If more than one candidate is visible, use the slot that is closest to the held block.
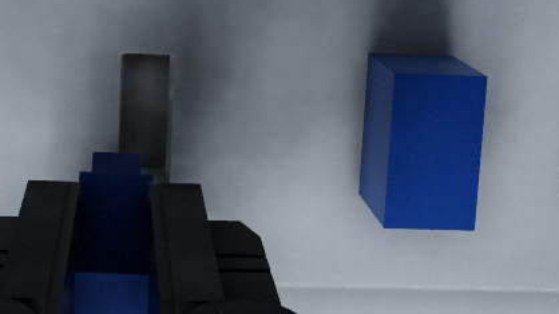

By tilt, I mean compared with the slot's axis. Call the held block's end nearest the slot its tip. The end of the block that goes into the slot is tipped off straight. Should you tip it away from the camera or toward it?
away
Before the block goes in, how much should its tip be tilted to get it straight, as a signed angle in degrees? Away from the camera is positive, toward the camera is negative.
+10°
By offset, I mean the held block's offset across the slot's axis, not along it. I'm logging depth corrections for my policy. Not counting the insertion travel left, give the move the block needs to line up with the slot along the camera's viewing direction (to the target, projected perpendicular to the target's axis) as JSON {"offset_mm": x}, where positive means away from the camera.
{"offset_mm": -12}
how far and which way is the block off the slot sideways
5 mm left
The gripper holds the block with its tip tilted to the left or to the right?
The tip is tilted to the right.
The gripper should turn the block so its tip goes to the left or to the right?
So the tip goes to the left.
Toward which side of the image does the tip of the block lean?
Right
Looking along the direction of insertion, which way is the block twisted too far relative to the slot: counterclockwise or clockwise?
clockwise
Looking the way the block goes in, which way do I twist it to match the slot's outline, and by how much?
Counterclockwise, 2°
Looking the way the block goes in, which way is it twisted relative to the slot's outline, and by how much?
Clockwise, 2°
